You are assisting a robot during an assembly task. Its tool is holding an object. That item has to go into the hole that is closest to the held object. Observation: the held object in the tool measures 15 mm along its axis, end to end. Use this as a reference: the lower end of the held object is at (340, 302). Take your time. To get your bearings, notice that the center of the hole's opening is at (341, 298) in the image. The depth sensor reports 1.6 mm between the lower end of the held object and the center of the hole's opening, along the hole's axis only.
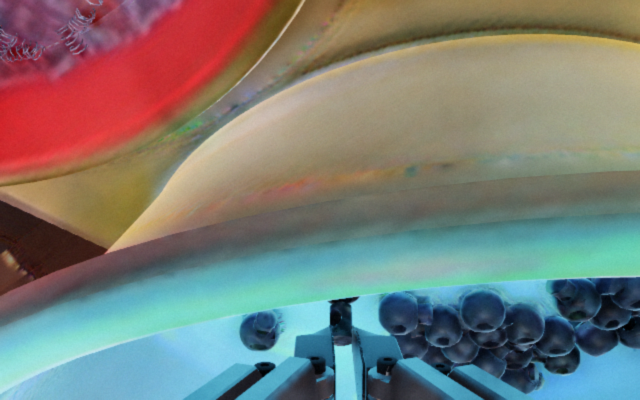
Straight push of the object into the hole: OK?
Yes. It's lined up and straight, so push it straight in.
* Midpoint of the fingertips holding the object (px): (340, 330)
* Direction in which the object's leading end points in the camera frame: [0.00, -0.80, 0.59]
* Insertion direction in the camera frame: [0.01, -0.80, 0.60]
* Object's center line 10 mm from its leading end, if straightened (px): (340, 326)
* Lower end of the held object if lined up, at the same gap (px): (341, 302)
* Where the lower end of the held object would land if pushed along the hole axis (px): (340, 298)
